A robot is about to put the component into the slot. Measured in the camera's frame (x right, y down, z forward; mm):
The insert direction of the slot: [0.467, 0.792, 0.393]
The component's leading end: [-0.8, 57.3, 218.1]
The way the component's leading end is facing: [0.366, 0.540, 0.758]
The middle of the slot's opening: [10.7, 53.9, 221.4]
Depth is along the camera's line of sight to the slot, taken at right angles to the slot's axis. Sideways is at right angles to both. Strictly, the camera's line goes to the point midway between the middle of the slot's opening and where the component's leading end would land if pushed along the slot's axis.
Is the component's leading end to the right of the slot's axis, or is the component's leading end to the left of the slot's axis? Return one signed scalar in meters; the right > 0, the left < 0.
-0.012
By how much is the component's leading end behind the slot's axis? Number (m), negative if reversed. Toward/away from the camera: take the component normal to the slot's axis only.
0.000
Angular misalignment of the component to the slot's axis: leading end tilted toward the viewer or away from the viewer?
Away
